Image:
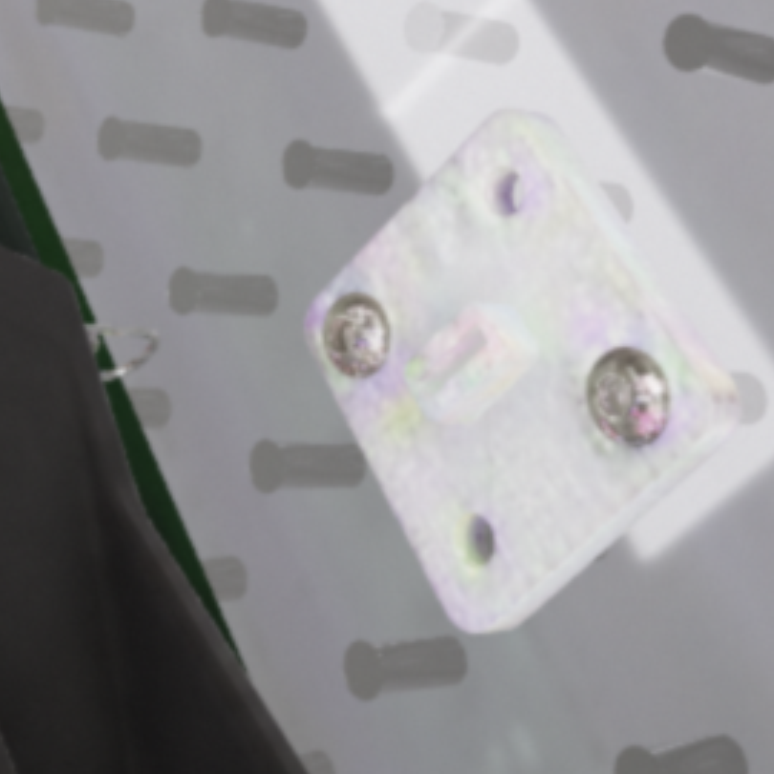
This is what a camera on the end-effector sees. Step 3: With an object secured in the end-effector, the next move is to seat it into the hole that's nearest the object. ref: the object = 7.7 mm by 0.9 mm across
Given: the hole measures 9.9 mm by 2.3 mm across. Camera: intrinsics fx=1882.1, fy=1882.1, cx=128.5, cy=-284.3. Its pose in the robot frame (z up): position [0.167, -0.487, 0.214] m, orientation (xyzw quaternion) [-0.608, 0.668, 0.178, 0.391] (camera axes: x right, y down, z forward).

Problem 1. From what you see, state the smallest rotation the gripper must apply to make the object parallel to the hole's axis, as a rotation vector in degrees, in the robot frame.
[-5, 0, 0]
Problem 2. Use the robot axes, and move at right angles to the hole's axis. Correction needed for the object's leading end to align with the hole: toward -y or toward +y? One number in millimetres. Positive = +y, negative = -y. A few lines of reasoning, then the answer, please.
Move toward the bottom of the picture ≈ -0.3 mm, along [-1.00, -0.02, 0.00]
Move away from the viewer ≈ -5.6 mm, along [-0.02, 1.00, 0.00]
y: -0.3 × -0.02 + -5.6 × 1.0 = -5.6 mm
So: -5.6
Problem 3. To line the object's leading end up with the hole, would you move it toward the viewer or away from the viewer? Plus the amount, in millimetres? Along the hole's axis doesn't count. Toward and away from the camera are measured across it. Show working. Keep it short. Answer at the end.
Leading end at [149, 355], hole at [451, 362]
Gap along the axis ≈ 37.3 mm
Pushed straight in, it lands at [408, 364]
Its miss has a component of 42.1 px away from the viewer
Scale that way ≈ 7.55 px/mm
Offset = 42.1 / 7.55 = 5.6 mm
So: 5.6 mm toward
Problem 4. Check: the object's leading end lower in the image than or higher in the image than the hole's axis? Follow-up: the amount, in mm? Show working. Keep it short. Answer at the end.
Leading end at [149, 355], hole at [451, 362]
Gap along the axis ≈ 37.3 mm
Pushed straight in, it lands at [408, 364]
Its miss has a component of 3.3 px toward the bottom of the picture
Scale that way ≈ 10.13 px/mm
Offset = 3.3 / 10.13 = 0.3 mm
So: 0.3 mm lower
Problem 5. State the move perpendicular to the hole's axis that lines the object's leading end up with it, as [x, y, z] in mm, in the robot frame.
[0.4, -5.6, 0.0]
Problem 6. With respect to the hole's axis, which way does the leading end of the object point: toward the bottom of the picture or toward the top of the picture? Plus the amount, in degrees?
0°
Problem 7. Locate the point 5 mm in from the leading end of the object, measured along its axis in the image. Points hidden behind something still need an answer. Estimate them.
[112, 354]
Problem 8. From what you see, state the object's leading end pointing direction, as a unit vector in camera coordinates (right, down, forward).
[0.68, 0.26, 0.68]
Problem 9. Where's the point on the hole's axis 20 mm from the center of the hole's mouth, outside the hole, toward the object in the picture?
[320, 357]
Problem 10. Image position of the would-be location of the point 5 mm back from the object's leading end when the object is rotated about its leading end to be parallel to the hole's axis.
[109, 354]
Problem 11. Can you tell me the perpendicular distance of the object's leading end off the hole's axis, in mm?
5.6
